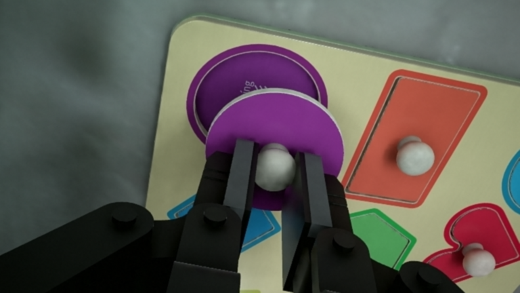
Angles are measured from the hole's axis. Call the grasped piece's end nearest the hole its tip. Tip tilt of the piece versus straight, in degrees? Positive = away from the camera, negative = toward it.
+7°
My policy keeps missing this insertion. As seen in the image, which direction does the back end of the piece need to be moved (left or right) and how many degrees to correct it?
Right, 4 degrees
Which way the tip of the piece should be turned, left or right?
It should be turned to the left.
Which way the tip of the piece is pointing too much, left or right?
It points too much to the right.
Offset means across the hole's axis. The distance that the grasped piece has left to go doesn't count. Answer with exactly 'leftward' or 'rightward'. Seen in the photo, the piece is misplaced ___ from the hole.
rightward
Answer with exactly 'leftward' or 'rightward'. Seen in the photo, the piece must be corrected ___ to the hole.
leftward
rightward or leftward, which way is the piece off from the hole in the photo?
rightward
